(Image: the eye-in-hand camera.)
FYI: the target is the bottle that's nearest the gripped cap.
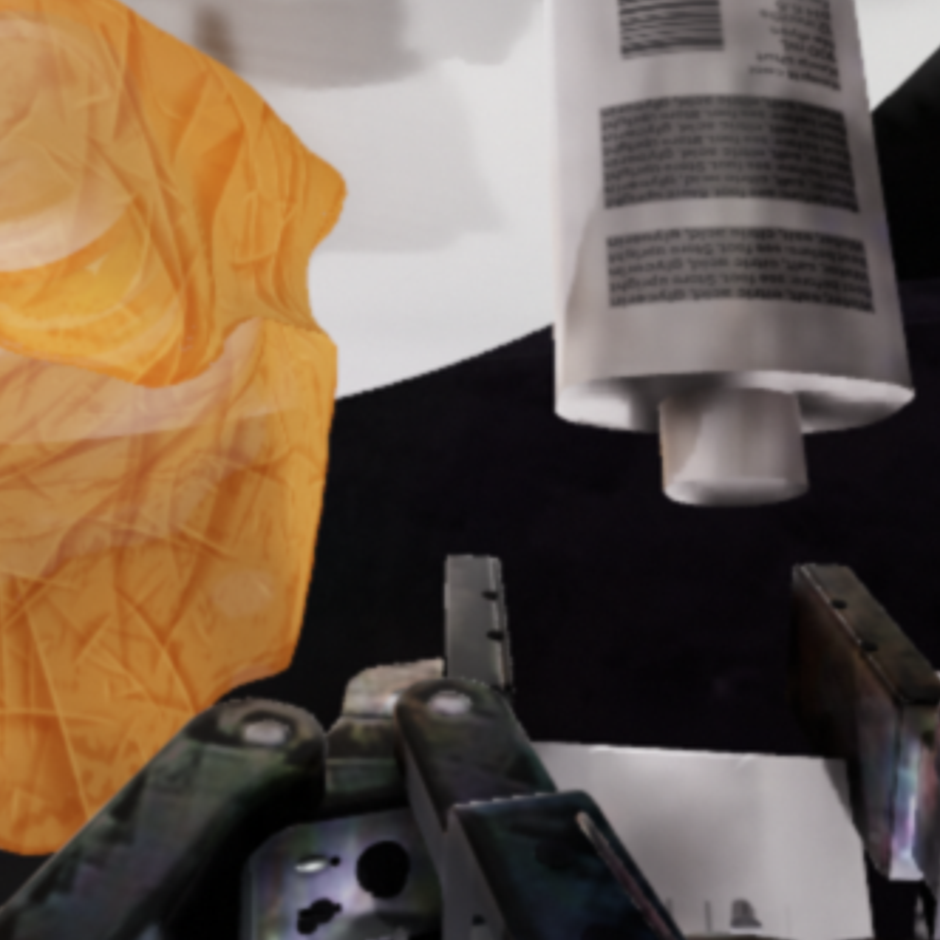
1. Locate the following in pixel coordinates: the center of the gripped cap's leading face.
(659, 751)

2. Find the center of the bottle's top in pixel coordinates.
(735, 492)

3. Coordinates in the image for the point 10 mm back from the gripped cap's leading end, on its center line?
(663, 839)

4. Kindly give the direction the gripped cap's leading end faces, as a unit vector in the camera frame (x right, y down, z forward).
[0.05, -0.91, 0.42]

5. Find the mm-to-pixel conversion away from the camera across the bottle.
1.6

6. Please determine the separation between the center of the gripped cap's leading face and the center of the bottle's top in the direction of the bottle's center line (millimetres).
31.3 mm

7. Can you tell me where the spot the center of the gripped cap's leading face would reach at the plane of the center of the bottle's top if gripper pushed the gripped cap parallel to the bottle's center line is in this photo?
(645, 506)

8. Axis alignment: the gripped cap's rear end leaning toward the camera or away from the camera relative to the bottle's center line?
toward

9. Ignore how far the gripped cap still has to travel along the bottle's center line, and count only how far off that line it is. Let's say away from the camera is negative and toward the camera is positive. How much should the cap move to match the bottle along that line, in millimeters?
+7.9 mm
